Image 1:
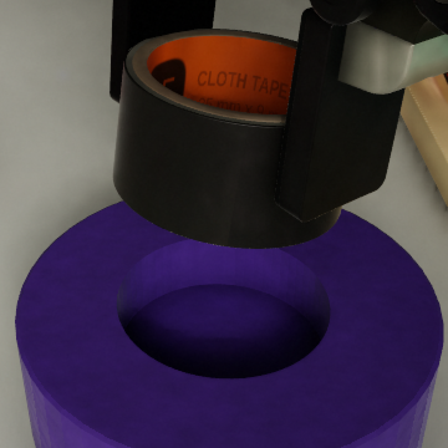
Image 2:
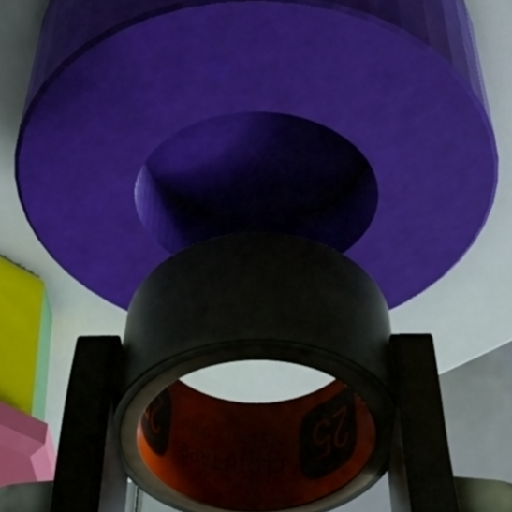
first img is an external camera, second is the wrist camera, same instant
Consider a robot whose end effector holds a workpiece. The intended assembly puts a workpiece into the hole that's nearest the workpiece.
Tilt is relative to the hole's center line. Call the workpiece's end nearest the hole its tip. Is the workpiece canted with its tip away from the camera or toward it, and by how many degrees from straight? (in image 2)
Tip away from the camera, 10.1°
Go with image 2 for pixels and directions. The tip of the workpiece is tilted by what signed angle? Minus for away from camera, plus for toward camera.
-10.1°
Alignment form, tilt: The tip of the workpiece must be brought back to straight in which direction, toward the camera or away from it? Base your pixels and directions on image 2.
The tip must be brought back 10.1° toward the camera.
